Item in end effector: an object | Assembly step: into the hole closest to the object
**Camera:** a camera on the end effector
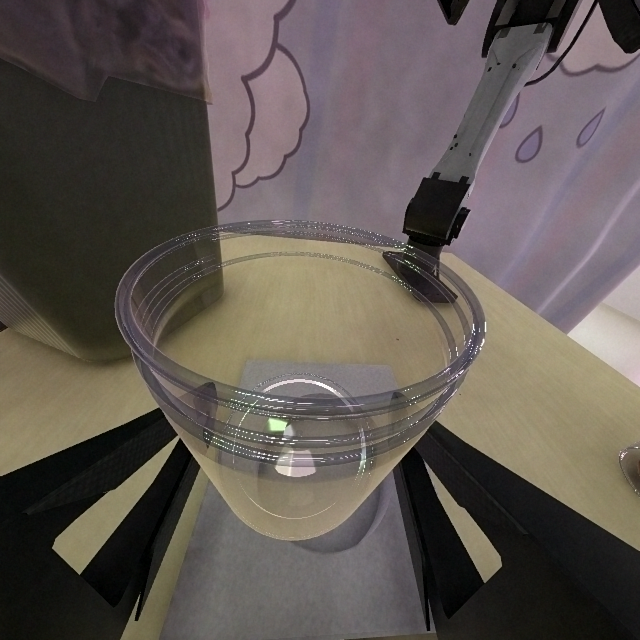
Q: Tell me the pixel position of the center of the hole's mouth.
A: (324, 453)

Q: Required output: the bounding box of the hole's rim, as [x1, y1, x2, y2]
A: [254, 393, 392, 552]

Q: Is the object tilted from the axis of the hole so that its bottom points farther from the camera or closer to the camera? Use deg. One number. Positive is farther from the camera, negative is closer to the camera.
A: 1

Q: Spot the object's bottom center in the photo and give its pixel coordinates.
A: (299, 436)

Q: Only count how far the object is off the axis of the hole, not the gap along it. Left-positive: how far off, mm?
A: 16.1 mm

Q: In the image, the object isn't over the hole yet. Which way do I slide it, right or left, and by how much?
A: Right, 16.1 mm

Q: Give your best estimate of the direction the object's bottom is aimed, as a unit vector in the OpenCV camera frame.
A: [-0.10, 0.78, 0.62]

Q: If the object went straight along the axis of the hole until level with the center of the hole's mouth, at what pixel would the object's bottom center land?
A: (297, 451)

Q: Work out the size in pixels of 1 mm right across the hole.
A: 1.7

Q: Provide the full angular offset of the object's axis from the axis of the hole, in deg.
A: 1 degree
